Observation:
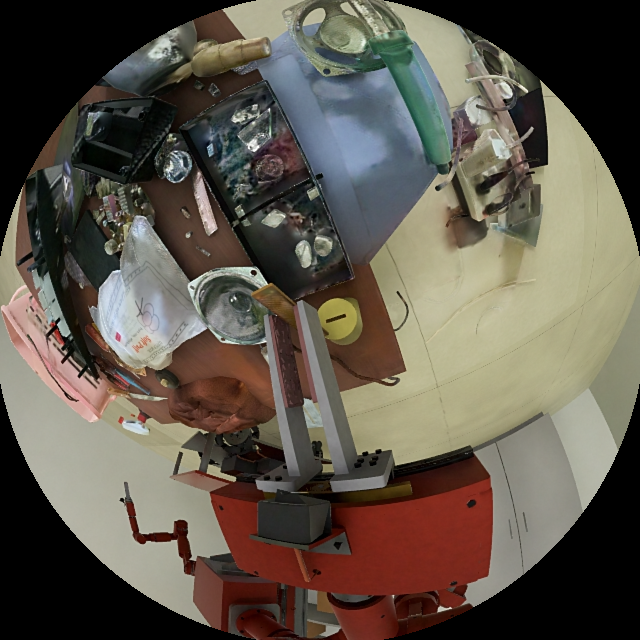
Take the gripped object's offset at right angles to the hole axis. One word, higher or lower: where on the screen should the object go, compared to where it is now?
higher
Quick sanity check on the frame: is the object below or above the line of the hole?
Below
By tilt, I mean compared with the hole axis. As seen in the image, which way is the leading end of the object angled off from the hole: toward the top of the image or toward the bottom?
bottom
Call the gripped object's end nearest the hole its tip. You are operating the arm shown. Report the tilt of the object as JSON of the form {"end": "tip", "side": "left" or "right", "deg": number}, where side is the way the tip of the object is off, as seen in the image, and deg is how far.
{"end": "tip", "side": "right", "deg": 7}
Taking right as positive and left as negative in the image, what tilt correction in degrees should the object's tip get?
-7°
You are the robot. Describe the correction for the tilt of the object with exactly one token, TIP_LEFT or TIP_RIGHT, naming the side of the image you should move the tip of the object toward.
TIP_LEFT
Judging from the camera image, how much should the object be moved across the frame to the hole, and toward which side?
11.5 mm toward the right
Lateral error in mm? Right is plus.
-11.5 mm
